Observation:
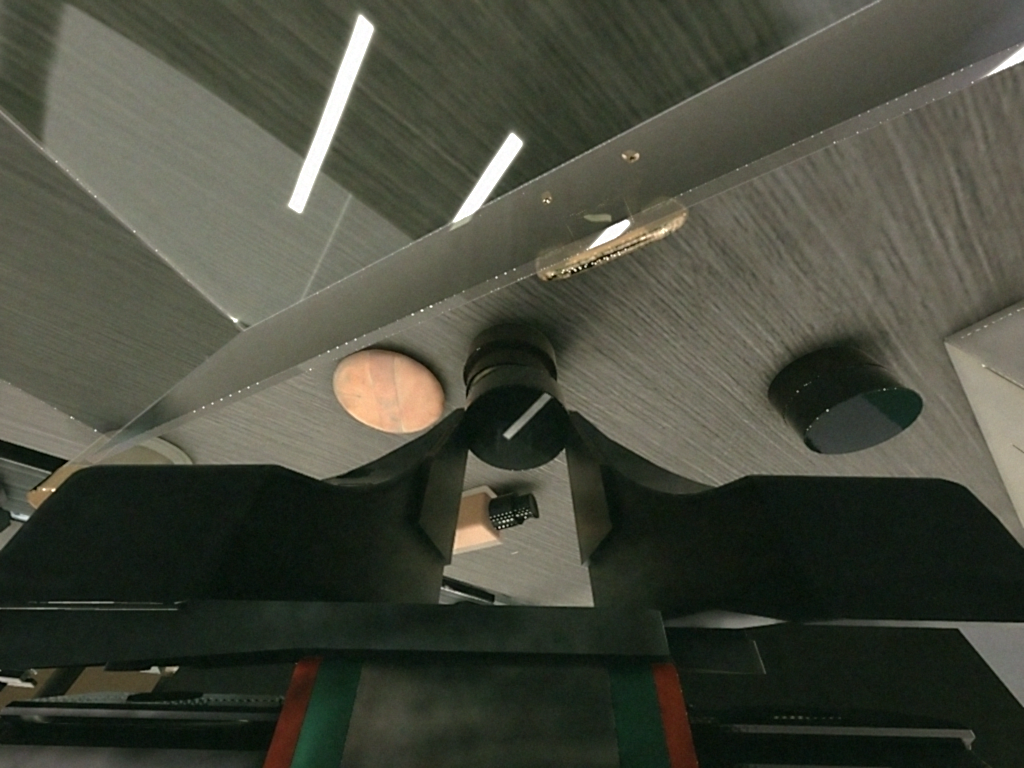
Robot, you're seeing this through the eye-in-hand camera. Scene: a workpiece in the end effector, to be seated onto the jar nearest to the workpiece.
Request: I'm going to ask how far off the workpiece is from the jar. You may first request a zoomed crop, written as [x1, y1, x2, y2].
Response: [440, 300, 650, 510]
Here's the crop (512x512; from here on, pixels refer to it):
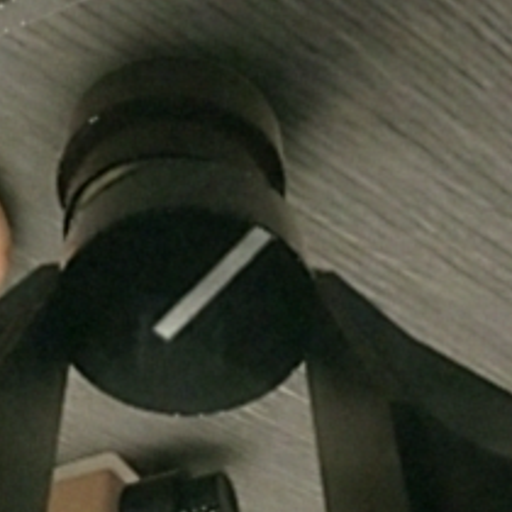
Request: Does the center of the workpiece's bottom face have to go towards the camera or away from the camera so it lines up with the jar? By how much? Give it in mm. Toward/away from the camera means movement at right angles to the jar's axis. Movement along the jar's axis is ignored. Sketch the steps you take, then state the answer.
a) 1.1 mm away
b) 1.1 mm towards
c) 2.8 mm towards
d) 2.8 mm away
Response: Leading end at (185, 267), jar at (169, 238)
Gap along the axis ≈ 4.6 mm
Pushed straight on, it lands at (186, 249)
Its miss has a component of 10.9 px away from the camera
Scale that way ≈ 3.9 px/mm
Offset = 10.9 / 3.9 = 2.8 mm
So: c
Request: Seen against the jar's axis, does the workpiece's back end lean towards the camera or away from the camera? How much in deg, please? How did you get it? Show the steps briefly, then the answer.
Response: Leading end at (185, 267)
10 mm back along its center line: (185, 300)
If it were straight, that would be at (185, 307)
The difference has a component of 6.3 px towards the camera
At about 3.93 px/mm, that's 6.3 / 3.93 = 1.6 mm
Its back end leans asin(1.6 / 10) = 9° that way, so its leading end points away from the camera
So: 9° towards
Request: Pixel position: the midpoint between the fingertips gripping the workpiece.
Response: (185, 260)
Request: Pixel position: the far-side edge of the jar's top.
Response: (167, 311)
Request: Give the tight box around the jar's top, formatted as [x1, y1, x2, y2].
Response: [62, 152, 276, 310]
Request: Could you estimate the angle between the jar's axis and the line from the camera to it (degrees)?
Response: 43
